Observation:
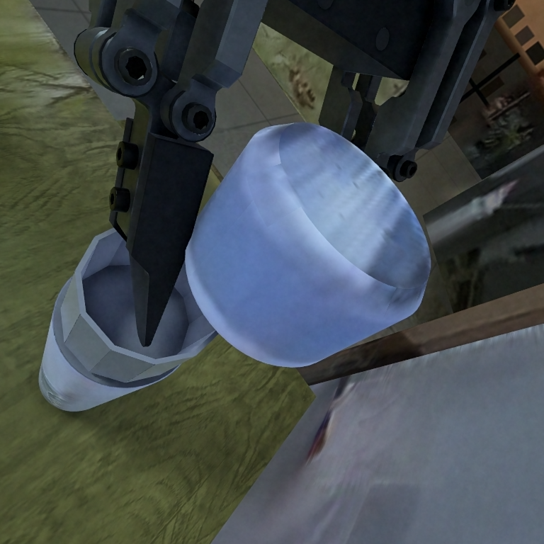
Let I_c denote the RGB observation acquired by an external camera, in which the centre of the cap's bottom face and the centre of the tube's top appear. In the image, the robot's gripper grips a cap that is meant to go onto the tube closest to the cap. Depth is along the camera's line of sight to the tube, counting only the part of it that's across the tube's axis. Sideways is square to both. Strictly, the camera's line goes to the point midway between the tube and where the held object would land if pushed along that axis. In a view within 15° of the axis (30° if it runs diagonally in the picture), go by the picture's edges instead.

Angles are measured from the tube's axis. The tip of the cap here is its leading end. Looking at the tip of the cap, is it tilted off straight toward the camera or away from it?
Toward
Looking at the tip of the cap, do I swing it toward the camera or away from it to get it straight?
Away
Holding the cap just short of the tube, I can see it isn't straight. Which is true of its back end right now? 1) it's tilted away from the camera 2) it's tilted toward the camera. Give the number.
1
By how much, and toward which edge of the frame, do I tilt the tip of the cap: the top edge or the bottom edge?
4.5° toward the top edge
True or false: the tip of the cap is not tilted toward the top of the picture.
True
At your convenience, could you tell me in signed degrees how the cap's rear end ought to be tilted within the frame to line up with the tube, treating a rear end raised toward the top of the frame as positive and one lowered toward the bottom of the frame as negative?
-4.5°
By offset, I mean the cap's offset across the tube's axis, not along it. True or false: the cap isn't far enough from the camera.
False
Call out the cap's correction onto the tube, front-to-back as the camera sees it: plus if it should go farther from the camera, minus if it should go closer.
-14 mm
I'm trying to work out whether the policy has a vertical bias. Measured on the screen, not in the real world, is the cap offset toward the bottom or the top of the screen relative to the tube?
Bottom
